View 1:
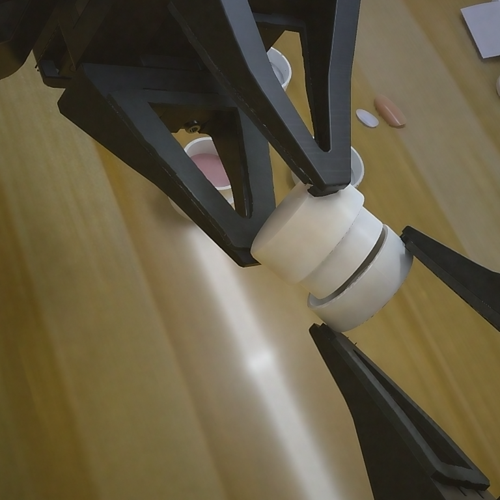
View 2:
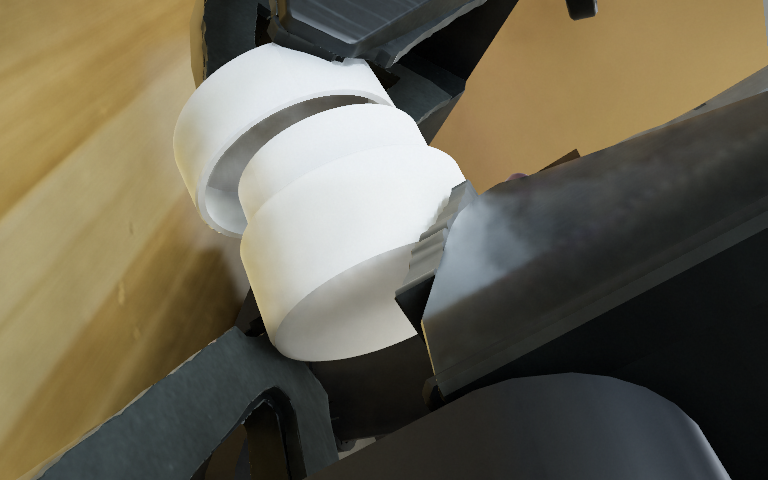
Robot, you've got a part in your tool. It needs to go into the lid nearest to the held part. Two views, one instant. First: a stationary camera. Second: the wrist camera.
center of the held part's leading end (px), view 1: (348,260)
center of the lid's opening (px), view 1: (346,265)
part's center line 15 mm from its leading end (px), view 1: (309,227)
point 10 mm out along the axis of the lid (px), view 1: (322,243)
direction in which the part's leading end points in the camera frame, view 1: [0.77, 0.63, 0.14]
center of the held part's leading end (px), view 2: (331,169)
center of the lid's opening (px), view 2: (303,170)
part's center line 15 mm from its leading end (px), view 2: (367,252)
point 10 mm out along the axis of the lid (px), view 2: (331,221)
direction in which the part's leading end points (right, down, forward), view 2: [-0.37, -0.82, 0.43]
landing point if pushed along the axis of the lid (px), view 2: (326,160)
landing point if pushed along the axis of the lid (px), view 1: (353,264)

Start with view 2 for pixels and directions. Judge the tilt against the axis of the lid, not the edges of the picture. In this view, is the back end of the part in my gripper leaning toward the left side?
Yes

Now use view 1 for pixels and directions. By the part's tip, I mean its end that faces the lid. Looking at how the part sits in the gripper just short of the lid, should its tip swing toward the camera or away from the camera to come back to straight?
Its tip should swing 4° away from the camera.

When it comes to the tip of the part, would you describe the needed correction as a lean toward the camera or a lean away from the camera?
Away
